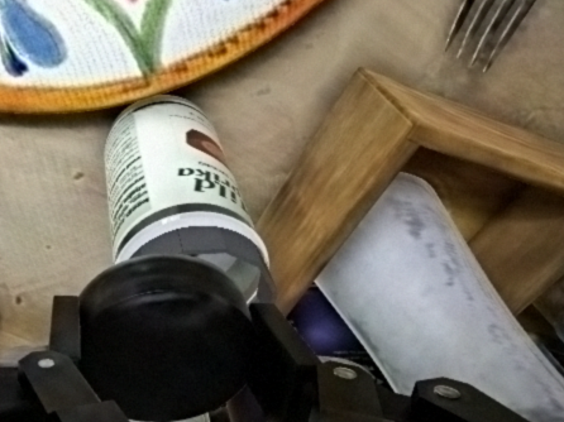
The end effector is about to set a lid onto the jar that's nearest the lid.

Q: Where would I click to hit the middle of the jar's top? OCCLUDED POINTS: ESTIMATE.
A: (198, 310)
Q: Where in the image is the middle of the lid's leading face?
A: (158, 324)
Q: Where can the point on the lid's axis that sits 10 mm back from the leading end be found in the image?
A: (162, 348)
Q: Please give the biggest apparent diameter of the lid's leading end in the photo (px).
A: 178
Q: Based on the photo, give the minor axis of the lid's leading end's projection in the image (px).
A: 131
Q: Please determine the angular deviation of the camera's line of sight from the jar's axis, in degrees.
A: 44
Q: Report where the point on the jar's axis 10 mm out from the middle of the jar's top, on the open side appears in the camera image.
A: (204, 334)
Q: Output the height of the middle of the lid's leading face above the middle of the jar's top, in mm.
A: 2.5
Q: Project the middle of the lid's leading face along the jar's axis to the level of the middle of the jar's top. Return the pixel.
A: (157, 319)
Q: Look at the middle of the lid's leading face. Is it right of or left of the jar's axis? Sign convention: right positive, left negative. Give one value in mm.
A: -12.1
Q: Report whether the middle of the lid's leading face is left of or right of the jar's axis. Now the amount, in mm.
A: 12.1 mm left
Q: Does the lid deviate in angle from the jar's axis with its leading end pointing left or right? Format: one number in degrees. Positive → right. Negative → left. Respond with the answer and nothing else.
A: 0
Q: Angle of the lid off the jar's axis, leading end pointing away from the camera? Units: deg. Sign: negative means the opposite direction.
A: 2
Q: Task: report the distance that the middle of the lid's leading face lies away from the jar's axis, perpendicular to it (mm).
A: 12.1
